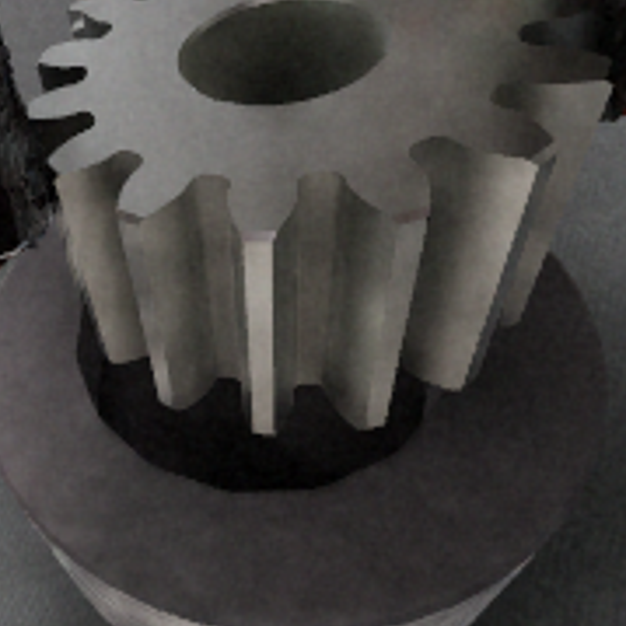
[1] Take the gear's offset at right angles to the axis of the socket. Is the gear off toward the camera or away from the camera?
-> toward the camera
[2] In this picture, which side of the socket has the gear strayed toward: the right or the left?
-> It has strayed toward the right.
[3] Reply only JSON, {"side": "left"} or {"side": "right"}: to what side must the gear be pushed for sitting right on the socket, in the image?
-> {"side": "left"}
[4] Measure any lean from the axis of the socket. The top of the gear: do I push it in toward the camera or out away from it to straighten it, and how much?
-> In toward the camera, 3 degrees
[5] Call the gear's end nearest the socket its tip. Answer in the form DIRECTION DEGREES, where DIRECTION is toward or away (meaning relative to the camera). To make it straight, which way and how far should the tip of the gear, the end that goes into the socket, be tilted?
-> away 3
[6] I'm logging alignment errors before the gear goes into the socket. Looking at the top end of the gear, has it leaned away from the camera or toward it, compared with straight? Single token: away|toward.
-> away
